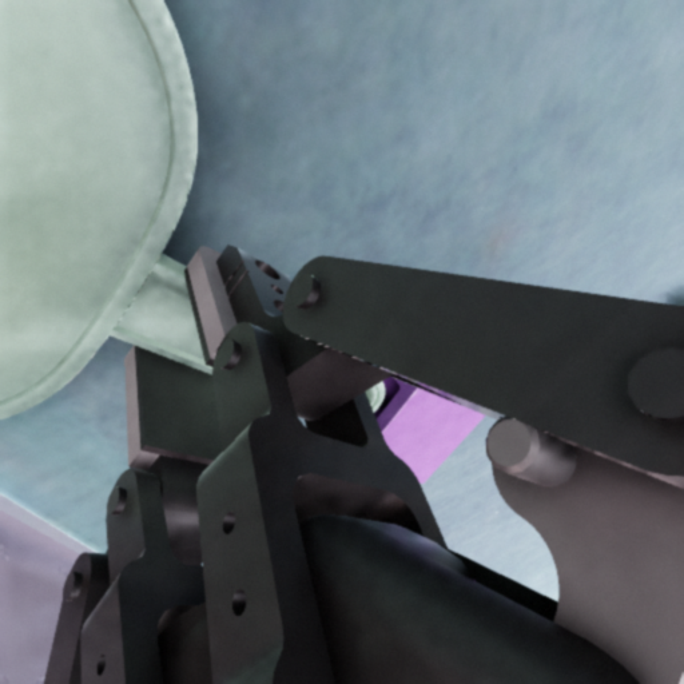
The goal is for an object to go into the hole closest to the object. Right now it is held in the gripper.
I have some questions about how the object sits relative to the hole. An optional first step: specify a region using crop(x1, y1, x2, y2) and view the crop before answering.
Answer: crop(290, 330, 430, 470)
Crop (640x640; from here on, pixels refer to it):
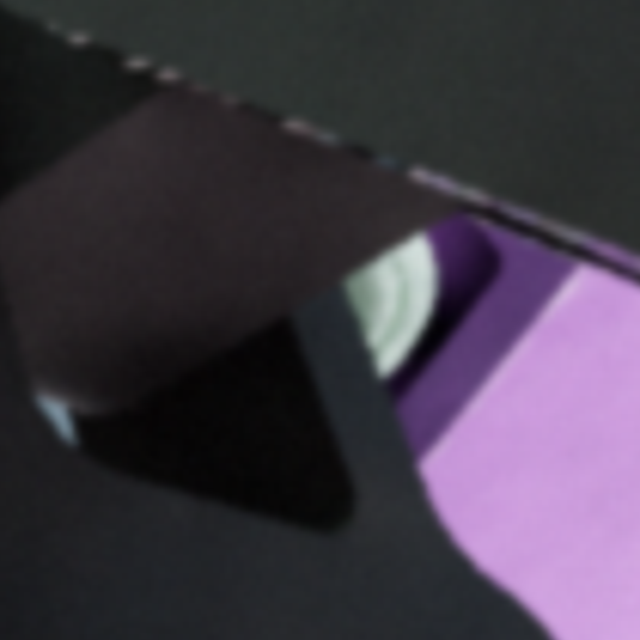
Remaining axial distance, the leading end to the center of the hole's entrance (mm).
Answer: 1.4 mm
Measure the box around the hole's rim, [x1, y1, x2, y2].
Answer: [292, 188, 507, 484]
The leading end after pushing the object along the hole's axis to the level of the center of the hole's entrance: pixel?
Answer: [400, 336]
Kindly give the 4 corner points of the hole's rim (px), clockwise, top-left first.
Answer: [457, 188], [507, 264], [334, 484], [292, 406]
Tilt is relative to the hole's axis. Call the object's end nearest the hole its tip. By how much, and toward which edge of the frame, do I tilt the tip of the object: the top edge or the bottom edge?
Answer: 12° toward the top edge
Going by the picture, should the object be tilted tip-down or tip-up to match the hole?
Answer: tip-up
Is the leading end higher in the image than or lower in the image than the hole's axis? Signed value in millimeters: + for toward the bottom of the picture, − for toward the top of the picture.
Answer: -0.1
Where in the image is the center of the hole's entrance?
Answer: [395, 338]
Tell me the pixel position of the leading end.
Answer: [385, 334]
